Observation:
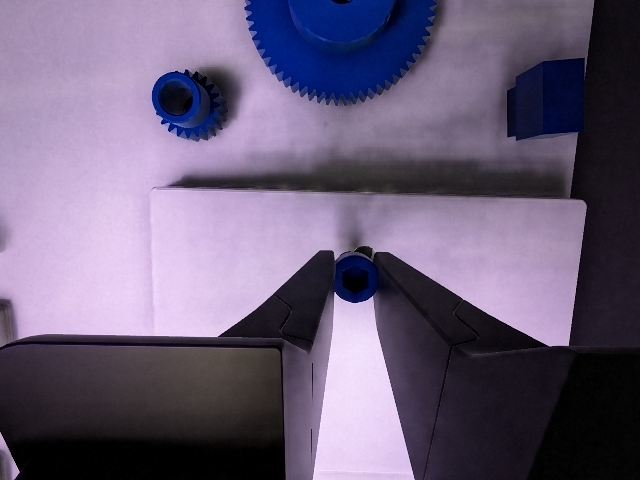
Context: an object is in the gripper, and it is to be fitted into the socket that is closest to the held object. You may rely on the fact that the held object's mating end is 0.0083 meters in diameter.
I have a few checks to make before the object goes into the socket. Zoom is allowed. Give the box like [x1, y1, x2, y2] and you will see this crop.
[300, 210, 400, 310]
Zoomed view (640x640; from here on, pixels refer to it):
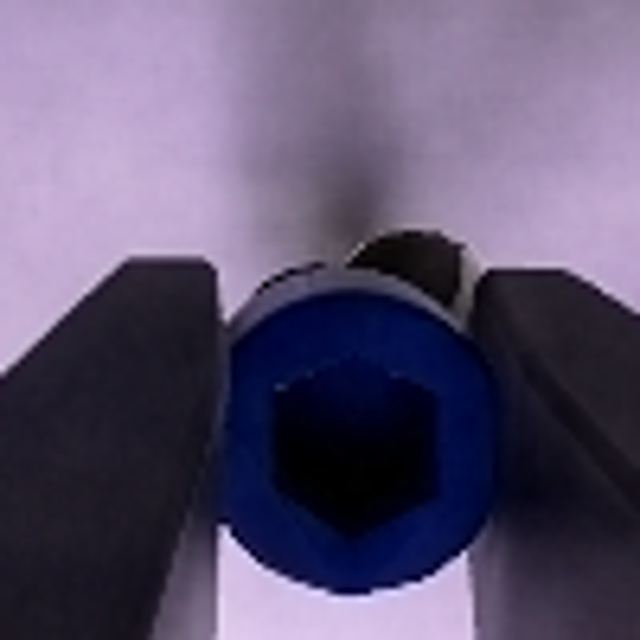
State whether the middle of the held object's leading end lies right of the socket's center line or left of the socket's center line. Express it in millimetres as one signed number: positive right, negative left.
-5.7
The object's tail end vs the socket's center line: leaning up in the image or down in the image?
Up
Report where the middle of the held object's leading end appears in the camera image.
(313, 342)
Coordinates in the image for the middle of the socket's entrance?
(413, 313)
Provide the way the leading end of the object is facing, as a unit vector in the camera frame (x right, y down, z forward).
[0.02, -0.09, 1.00]
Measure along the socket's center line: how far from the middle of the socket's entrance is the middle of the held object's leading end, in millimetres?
Unclear when looking along the axis: probably 0 to 14 mm. A look from the side would help.
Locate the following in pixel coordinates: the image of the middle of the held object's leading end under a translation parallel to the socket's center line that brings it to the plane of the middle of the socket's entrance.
(307, 322)
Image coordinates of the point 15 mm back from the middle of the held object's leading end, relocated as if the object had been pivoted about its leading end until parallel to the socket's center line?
(334, 409)
